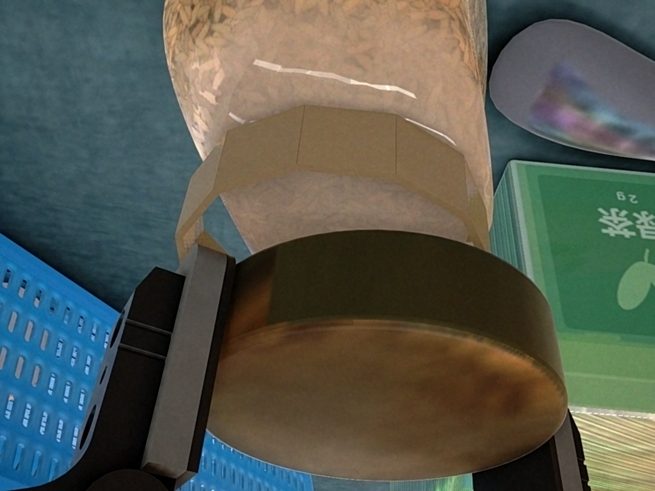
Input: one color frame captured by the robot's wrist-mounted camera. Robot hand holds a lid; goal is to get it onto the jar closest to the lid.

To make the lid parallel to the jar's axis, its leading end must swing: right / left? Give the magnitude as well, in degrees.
right, 1°
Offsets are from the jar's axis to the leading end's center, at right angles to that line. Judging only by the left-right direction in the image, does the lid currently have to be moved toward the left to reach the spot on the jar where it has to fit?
Yes
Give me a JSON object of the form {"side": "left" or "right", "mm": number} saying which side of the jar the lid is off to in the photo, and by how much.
{"side": "right", "mm": 8.8}
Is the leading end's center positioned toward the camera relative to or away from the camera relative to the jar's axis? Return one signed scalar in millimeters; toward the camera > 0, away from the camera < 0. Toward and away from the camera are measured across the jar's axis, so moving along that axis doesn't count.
-8.9
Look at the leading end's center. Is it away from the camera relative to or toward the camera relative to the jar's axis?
away
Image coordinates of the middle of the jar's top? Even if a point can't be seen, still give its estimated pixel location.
(330, 275)
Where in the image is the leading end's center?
(373, 334)
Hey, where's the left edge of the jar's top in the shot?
(177, 267)
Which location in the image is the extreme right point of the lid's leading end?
(546, 343)
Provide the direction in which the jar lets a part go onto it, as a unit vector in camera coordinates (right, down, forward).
[0.07, -0.79, 0.61]
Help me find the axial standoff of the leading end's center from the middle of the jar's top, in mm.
7.0 mm
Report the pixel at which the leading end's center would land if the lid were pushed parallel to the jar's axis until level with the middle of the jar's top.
(374, 304)
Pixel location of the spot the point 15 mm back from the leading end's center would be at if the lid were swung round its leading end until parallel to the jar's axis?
(371, 408)
